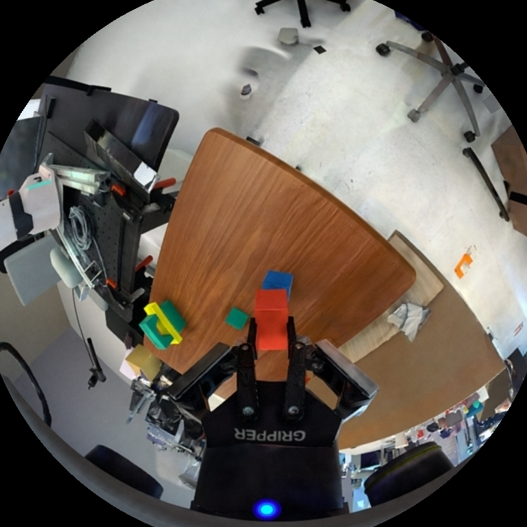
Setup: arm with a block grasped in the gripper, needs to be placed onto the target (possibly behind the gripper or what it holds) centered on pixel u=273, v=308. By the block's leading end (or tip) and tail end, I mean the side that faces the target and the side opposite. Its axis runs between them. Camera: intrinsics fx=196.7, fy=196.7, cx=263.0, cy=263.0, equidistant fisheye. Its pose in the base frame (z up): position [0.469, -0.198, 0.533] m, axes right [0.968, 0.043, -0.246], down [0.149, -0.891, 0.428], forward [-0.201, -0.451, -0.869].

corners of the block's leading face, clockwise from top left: (256, 289), (286, 288), (285, 329), (259, 329)
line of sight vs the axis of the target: 40 degrees
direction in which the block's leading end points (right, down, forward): [0.03, -0.50, 0.86]
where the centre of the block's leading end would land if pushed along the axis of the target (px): (273, 307)
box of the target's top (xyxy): [259, 282, 290, 329]

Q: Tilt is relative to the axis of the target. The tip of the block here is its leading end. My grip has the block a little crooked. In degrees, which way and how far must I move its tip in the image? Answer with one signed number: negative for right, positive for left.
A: -13°

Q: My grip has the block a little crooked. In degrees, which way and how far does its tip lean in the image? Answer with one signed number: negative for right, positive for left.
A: 13°
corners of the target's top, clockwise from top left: (261, 282), (290, 287), (283, 329), (259, 325)

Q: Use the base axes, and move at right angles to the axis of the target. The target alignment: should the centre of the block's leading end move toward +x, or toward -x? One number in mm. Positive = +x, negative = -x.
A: 0.4

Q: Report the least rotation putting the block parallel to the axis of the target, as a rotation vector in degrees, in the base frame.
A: [-3, -13, 0]

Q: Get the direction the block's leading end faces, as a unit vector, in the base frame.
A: [-0.22, 0.06, -0.97]
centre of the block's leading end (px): (272, 311)

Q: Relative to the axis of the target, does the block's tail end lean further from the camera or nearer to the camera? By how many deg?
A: further, 1 degree

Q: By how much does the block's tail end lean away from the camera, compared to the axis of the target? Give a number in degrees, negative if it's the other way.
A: 1

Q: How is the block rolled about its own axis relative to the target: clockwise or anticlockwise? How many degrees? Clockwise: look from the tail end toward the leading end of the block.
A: anticlockwise, 5 degrees

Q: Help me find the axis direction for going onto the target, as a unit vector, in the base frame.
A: [0.00, 0.00, -1.00]

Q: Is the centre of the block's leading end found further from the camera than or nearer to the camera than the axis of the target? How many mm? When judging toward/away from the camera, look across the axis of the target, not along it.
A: nearer, 1.6 mm
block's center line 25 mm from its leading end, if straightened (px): (266, 327)
